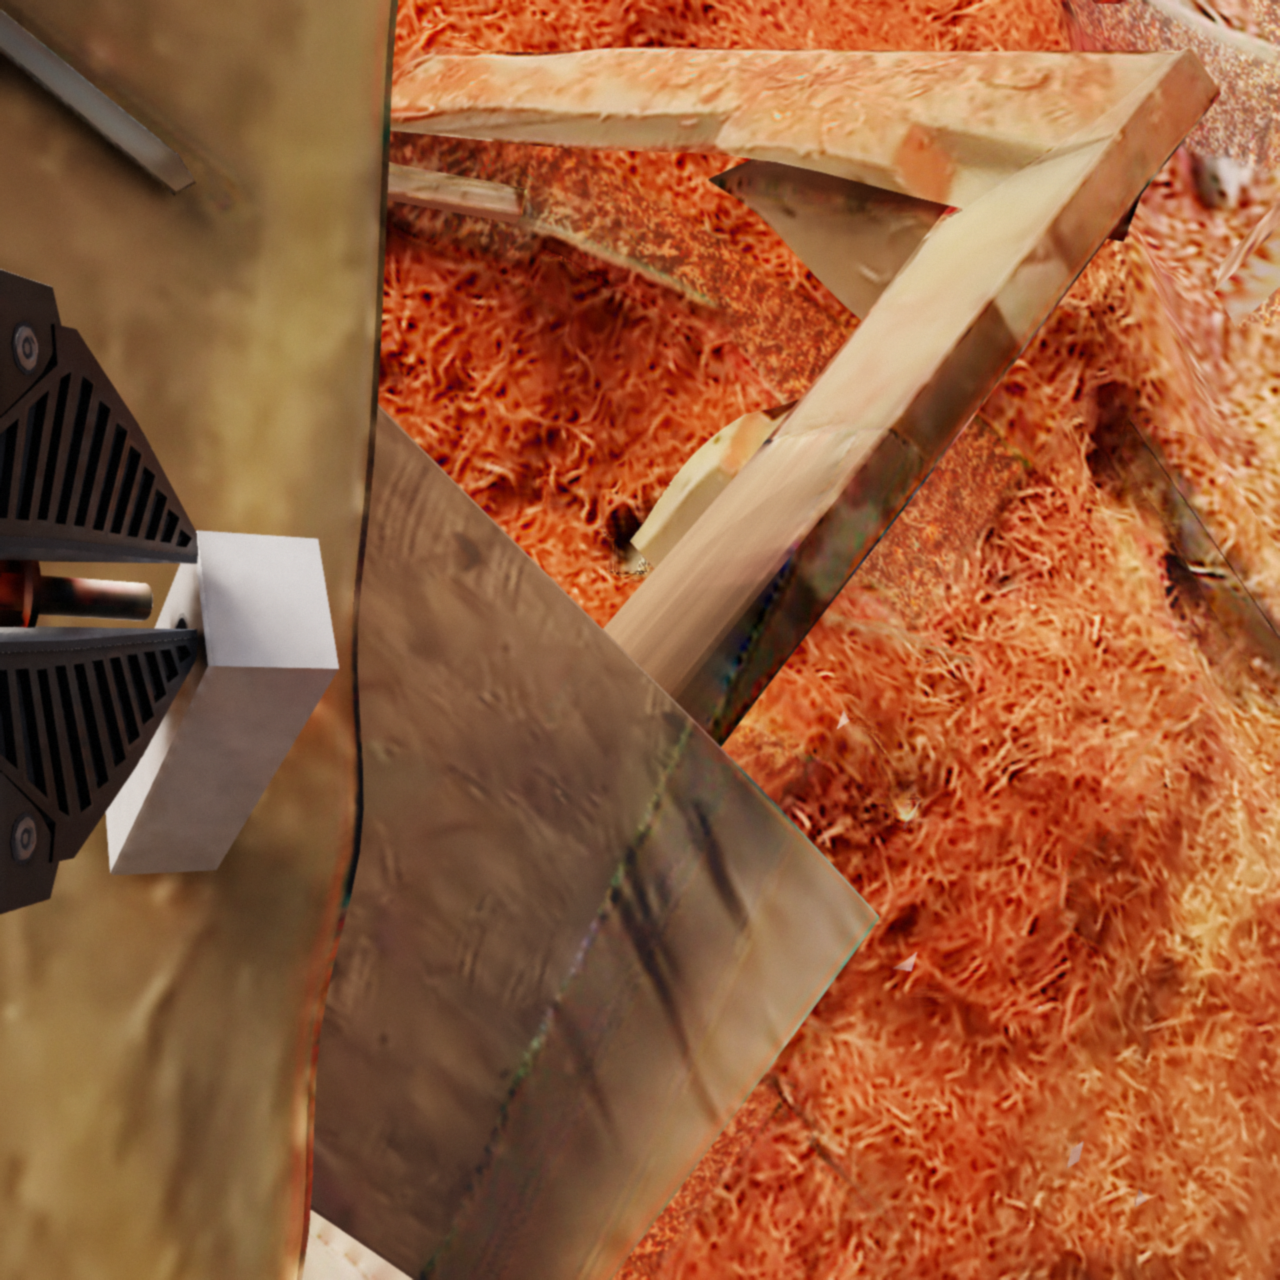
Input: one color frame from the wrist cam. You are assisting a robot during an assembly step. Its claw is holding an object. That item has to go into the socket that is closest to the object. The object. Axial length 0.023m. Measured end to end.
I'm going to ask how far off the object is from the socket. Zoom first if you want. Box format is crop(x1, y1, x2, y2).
crop(0, 450, 280, 730)
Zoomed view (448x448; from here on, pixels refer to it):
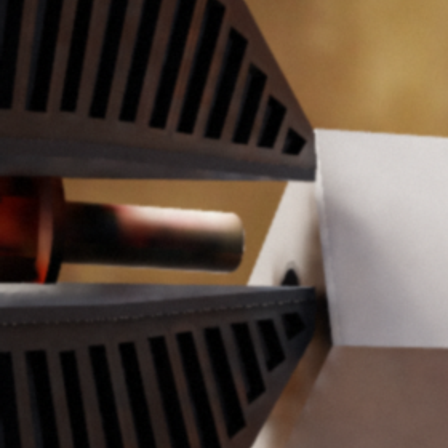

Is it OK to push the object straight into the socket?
Not yet. Tilt the object's rear end 8° further from the camera, pivoting on its leading end. Shift the object 6.9 mm toward the bottom of the picture and 4.6 mm nearer to the camera. Then slide it straight in.

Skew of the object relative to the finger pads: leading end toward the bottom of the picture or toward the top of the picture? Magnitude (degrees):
down, 2°
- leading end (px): (236, 243)
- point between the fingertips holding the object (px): (160, 231)
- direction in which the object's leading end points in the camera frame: [0.78, 0.03, 0.62]
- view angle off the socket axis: 77°
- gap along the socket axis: 3.9 mm
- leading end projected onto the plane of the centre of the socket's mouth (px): (279, 245)
